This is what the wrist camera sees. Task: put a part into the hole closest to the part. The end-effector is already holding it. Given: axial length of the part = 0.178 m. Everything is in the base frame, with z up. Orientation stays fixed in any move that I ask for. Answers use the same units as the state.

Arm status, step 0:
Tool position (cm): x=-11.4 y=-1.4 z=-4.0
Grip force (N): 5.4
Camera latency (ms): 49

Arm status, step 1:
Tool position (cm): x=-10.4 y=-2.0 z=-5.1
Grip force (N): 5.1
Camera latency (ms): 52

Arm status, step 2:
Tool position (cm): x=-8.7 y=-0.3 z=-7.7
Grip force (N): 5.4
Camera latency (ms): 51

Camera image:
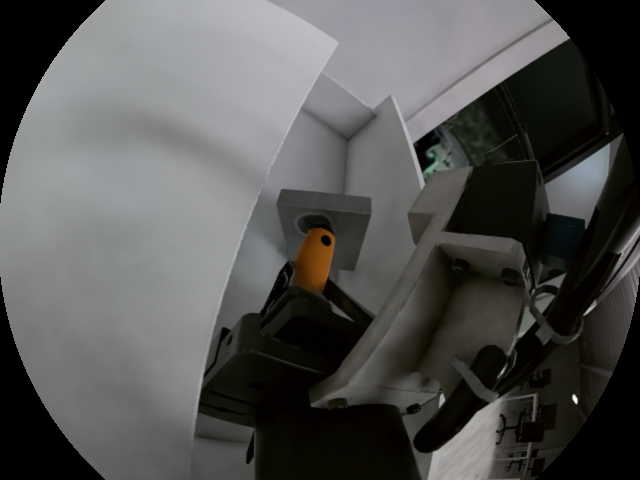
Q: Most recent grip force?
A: 5.4 N

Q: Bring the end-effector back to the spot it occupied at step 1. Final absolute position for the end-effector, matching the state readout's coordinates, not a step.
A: x=-10.4 y=-2.0 z=-5.1
